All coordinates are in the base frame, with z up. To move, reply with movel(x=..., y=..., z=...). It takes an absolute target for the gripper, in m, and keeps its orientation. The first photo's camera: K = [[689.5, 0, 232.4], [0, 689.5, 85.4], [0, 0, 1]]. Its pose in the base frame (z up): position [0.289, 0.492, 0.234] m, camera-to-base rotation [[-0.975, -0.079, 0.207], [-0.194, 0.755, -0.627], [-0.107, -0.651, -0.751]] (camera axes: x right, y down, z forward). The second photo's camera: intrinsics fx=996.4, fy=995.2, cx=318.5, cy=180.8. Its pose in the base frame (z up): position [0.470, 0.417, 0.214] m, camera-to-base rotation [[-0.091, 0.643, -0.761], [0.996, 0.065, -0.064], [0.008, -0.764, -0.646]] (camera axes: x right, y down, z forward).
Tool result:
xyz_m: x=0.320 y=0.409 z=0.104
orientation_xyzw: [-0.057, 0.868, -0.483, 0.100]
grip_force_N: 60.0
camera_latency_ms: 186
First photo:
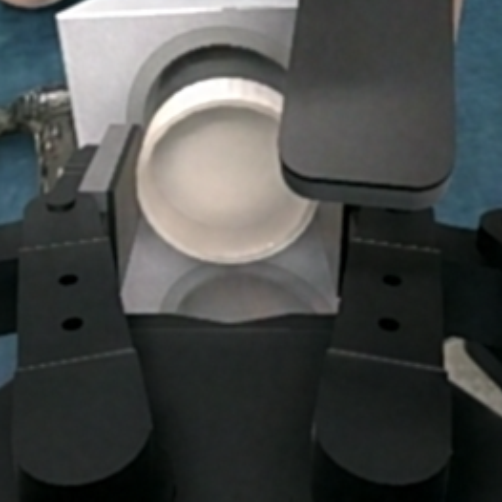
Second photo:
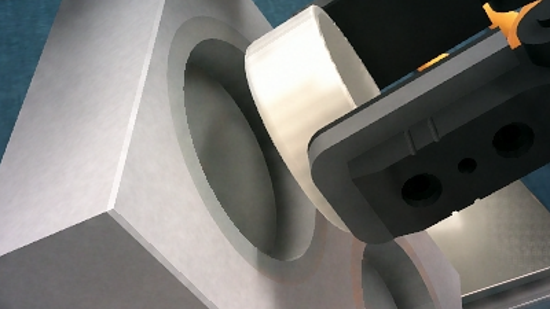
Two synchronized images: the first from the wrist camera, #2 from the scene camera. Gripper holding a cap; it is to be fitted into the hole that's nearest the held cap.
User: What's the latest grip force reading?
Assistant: 60.0 N

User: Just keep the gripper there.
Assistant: movel(x=0.320, y=0.409, z=0.104)

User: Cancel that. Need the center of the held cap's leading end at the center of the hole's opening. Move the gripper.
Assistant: movel(x=0.322, y=0.401, z=0.103)
